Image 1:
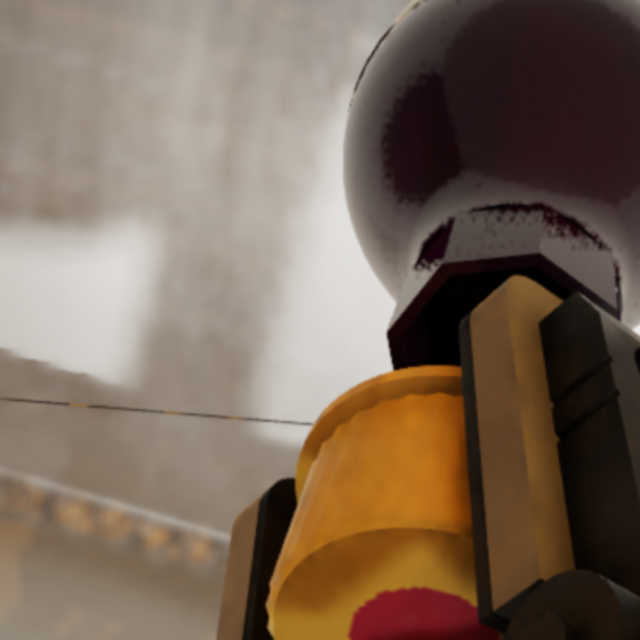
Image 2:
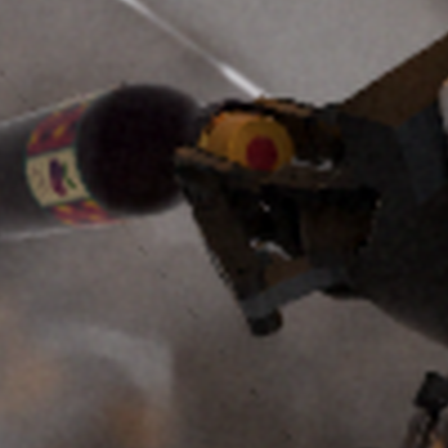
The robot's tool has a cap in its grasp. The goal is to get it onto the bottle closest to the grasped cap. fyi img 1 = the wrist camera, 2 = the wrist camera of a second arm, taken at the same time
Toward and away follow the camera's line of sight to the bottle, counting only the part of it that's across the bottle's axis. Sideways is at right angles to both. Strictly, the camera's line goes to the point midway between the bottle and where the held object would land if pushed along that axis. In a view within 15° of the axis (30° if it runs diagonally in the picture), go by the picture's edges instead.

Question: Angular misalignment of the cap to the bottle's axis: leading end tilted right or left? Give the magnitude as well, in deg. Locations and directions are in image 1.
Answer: right, 1°

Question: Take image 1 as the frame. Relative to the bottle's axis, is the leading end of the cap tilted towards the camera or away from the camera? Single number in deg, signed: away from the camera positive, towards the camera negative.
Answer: -9

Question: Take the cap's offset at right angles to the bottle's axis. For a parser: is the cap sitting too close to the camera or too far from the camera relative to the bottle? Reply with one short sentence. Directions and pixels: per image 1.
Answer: It is too far from the camera.

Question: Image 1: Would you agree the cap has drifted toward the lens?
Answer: No

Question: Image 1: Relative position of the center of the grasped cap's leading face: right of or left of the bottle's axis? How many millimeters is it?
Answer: left, 3 mm
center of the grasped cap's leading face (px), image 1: (454, 494)
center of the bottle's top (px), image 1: (506, 365)
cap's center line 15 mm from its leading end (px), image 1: (433, 602)
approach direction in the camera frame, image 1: [0.08, -0.40, 0.91]
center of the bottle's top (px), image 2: (238, 130)
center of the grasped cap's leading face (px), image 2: (234, 152)
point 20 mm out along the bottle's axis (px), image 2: (268, 124)
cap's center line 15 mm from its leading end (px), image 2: (254, 153)
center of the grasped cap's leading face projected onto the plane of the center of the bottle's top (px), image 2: (223, 154)
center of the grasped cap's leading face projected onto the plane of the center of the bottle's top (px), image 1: (460, 458)
